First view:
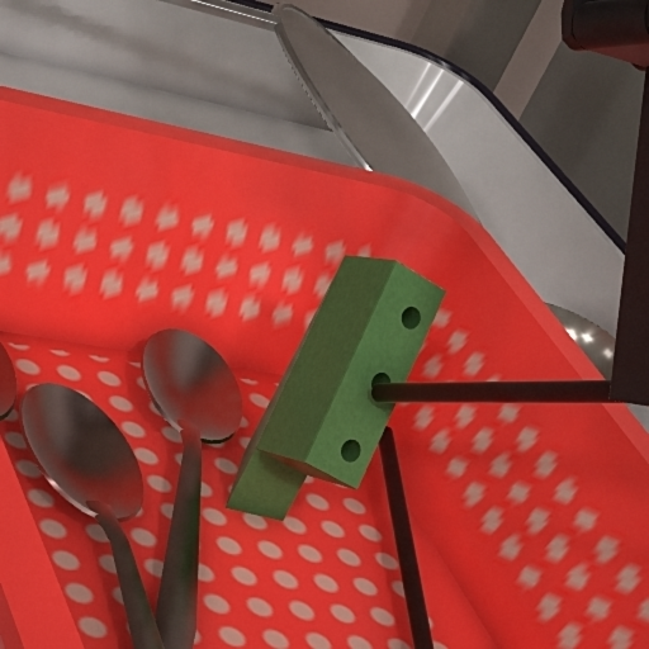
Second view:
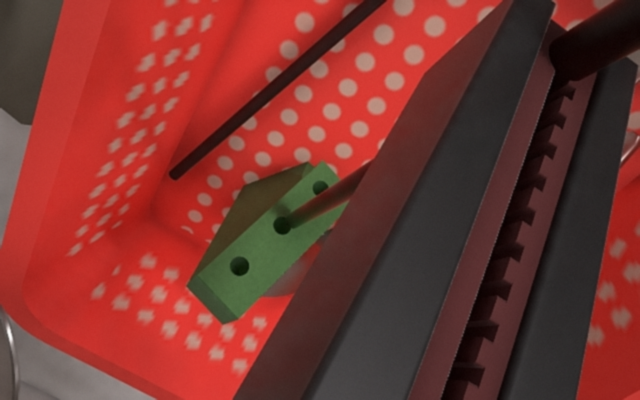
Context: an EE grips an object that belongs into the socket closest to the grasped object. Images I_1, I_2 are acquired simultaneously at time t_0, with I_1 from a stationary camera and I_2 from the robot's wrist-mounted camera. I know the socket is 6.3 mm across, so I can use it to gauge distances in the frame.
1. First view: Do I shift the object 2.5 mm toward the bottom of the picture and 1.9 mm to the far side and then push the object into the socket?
No. That move goes the wrong way. Swing the object's tail end 7° toward the bottom of the picture, pivoting on its leading end. Move the object 2.5 mm toward the top of the picture and 1.9 mm to the far side. Then guide it straight in.
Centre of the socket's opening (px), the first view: x=381, y=383
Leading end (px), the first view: x=379, y=392
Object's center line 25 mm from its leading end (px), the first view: x=432, y=392
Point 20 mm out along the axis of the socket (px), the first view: x=421, y=392
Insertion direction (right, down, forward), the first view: [-0.51, -0.08, 0.86]
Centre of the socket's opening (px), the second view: x=282, y=225
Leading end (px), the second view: x=292, y=220
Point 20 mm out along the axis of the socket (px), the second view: x=300, y=210
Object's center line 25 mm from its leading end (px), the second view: x=313, y=208
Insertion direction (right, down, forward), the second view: [-0.35, 0.27, 0.90]
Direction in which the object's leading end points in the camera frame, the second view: [-0.29, 0.18, 0.94]
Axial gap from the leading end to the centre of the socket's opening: 2.8 mm
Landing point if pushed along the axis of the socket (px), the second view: x=290, y=222
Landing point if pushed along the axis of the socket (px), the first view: x=373, y=391
